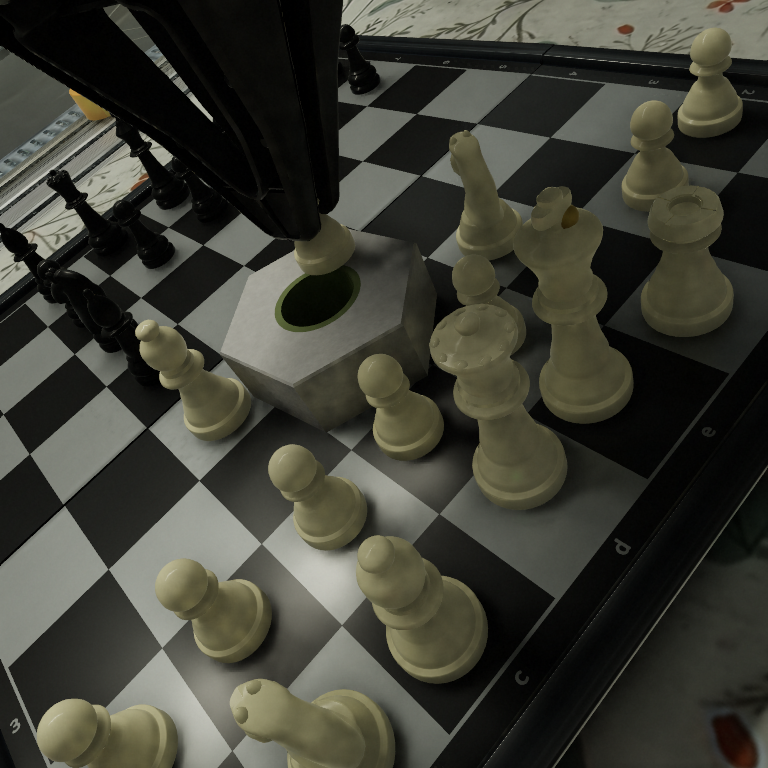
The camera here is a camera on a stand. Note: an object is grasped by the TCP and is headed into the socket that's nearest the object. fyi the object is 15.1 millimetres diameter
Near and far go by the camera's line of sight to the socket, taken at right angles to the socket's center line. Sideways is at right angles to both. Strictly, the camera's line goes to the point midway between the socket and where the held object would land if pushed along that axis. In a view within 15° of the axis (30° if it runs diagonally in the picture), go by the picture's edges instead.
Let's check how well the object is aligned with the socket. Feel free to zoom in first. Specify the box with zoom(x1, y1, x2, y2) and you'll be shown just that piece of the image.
zoom(220, 140, 470, 390)
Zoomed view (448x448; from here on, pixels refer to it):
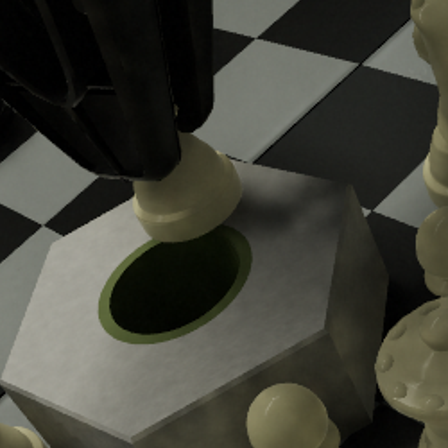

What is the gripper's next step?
Move the object 0.007 m to the left and 0.013 m nearer to the camera. Then guide it straight in.
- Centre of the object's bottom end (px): (193, 206)
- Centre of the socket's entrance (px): (173, 281)
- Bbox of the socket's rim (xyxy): [109, 231, 239, 334]
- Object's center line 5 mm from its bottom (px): (178, 178)
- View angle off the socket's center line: 54 degrees
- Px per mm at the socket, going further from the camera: 4.5
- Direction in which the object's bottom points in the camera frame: [0.34, 0.62, 0.71]

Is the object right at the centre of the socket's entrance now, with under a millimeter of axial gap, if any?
Yes
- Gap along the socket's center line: 0.000 m
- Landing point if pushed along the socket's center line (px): (193, 206)
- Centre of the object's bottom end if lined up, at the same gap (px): (173, 281)
